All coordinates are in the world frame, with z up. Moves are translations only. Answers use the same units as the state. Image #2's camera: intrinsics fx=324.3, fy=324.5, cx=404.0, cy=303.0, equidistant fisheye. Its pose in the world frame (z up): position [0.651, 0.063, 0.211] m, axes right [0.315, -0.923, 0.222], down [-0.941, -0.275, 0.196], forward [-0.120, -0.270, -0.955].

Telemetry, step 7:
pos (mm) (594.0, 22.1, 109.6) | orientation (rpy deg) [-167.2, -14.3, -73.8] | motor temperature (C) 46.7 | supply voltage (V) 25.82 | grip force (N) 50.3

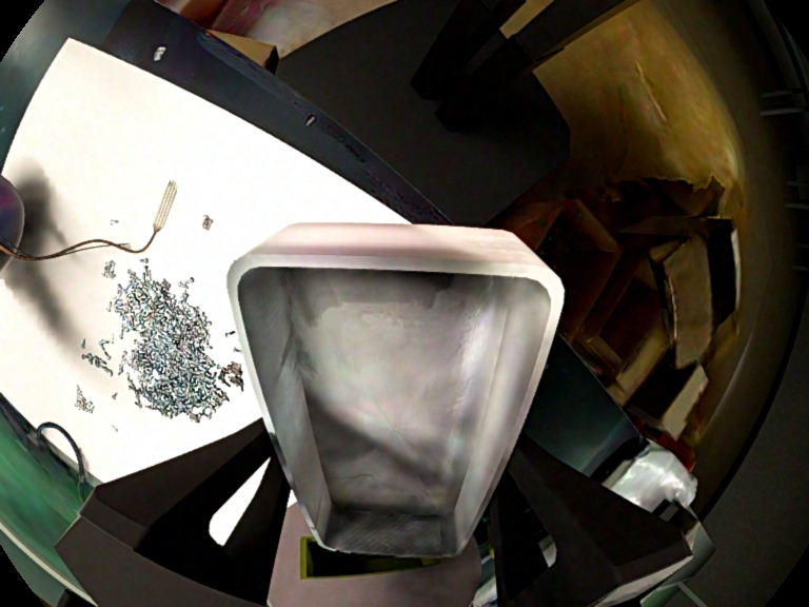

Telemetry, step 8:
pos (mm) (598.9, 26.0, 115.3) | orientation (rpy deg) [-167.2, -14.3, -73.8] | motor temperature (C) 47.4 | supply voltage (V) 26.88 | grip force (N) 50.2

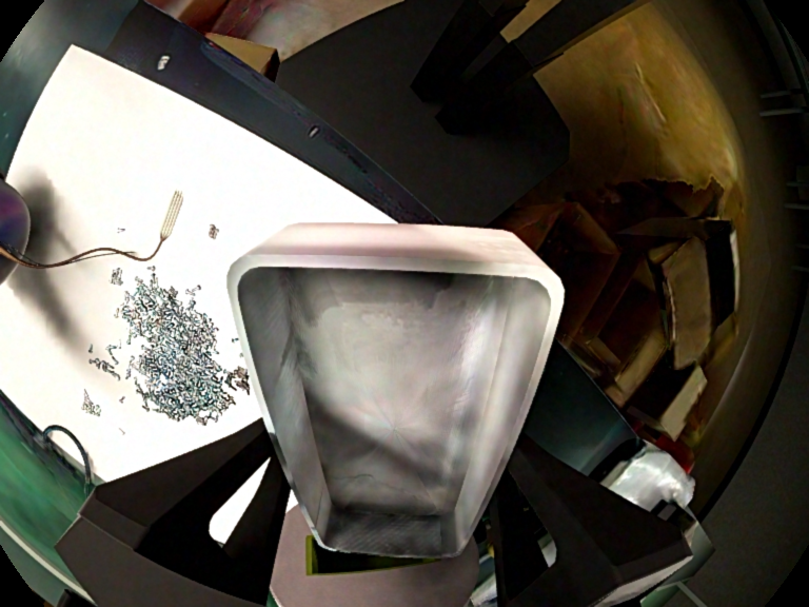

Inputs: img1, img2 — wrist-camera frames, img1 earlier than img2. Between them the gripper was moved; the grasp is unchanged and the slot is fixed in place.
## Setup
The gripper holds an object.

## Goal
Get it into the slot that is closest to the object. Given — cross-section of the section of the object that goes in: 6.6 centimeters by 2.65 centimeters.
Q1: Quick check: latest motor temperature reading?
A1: 47.4 C
